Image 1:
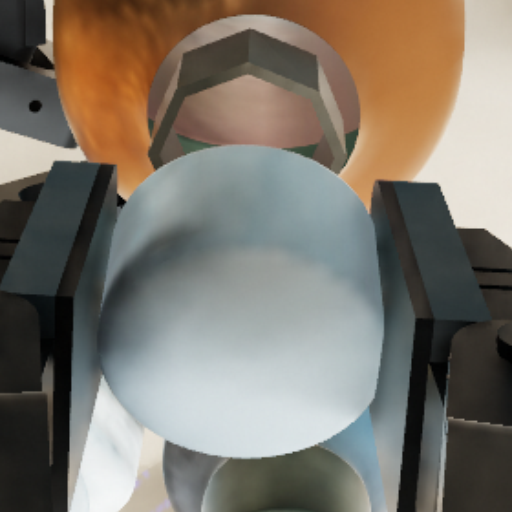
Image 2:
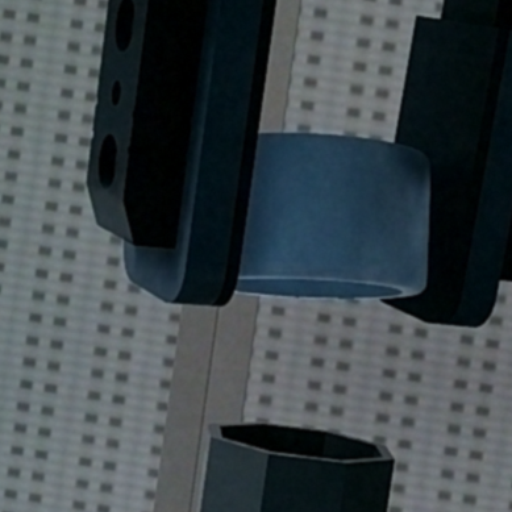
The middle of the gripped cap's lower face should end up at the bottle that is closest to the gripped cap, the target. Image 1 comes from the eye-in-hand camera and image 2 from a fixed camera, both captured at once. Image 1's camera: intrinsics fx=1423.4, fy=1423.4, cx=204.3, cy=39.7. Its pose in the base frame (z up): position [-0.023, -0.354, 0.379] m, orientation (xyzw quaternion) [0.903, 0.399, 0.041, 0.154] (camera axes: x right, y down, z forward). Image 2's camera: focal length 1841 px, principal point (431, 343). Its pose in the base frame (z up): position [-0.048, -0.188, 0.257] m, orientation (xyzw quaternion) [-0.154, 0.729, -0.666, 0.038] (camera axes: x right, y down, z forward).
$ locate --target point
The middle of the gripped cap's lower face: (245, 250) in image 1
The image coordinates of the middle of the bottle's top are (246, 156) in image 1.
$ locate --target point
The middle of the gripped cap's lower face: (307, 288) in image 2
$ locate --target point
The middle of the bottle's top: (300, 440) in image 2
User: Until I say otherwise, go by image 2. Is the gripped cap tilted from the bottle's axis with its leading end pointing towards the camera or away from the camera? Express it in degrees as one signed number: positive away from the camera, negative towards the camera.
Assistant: -10.6

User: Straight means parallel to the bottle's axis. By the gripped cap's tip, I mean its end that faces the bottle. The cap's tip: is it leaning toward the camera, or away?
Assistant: toward

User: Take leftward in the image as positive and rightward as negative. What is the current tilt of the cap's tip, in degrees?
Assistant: -5.9°

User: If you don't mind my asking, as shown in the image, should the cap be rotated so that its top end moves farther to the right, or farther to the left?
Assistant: Its top end should move 5.9° farther to the right.

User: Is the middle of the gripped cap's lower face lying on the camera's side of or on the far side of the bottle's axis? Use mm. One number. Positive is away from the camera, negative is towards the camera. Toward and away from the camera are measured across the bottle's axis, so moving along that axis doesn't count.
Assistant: 3

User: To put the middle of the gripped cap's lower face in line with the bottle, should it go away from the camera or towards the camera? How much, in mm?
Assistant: 3 mm towards
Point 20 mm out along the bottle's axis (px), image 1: (243, 227)
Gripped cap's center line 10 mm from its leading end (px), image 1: (243, 310)
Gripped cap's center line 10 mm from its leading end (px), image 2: (310, 208)
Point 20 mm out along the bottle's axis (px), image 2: (323, 281)
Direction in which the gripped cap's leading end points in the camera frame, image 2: [-0.03, 1.00, -0.07]
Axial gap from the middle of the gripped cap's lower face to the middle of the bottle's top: 19 mm
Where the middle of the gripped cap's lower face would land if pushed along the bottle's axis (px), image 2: (286, 434)
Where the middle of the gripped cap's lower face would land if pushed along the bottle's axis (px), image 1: (248, 182)

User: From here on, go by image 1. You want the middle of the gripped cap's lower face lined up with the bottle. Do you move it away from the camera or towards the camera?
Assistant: Towards

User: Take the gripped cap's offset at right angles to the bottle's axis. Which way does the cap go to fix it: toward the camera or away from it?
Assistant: Toward the camera, 3 mm.
